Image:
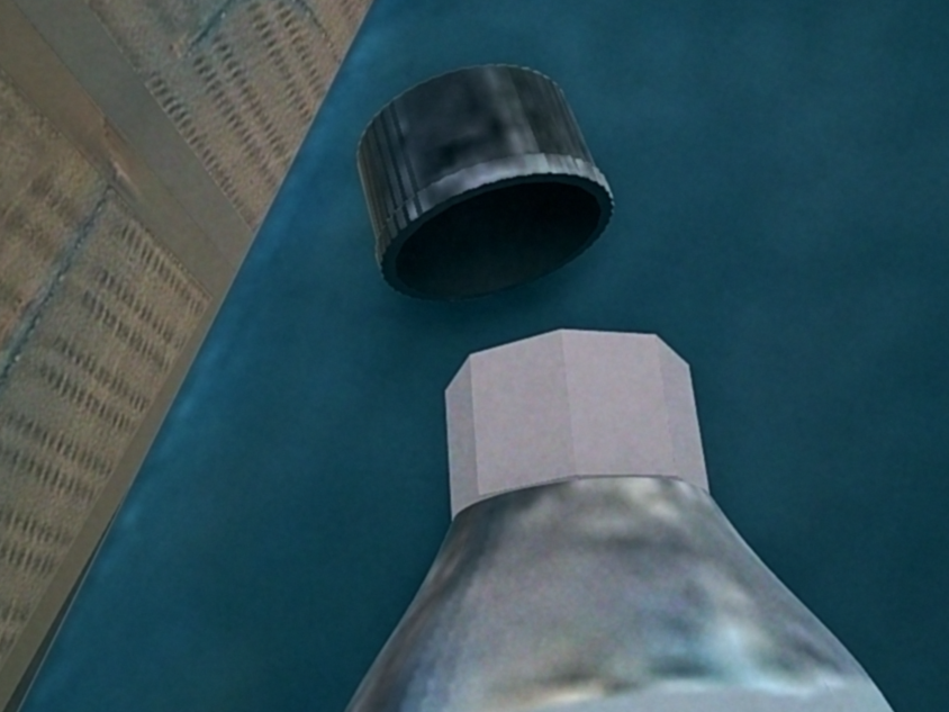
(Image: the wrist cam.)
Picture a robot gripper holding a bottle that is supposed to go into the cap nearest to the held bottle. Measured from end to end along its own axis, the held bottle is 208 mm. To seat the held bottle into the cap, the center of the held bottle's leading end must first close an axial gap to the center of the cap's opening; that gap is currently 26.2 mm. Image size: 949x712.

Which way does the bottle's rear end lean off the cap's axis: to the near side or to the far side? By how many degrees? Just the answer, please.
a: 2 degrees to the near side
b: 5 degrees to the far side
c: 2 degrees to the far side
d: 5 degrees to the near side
a
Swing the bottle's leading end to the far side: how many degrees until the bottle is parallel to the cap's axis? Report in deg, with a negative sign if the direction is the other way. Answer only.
-2
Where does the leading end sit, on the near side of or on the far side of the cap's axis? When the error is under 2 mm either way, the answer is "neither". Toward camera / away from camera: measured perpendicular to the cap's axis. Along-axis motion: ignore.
near side
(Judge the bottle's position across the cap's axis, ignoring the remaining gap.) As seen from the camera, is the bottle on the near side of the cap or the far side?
near
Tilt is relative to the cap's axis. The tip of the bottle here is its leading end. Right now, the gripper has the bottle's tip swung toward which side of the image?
Right
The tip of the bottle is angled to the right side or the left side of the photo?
It is angled to the right side.
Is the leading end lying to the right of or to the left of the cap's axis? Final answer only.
right
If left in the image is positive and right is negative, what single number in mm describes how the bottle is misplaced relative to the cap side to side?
-2.4 mm
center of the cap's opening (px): [499, 242]
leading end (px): [566, 377]
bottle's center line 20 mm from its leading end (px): [585, 551]
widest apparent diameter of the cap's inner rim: 214 px
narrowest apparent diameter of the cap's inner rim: 96 px
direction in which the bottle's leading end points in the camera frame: [-0.09, -0.90, 0.43]
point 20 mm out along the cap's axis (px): [543, 372]
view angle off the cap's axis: 63 degrees
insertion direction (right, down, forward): [-0.30, -0.86, 0.40]
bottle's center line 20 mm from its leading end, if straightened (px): [624, 544]
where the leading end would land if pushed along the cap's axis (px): [500, 189]
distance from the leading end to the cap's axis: 14.1 mm
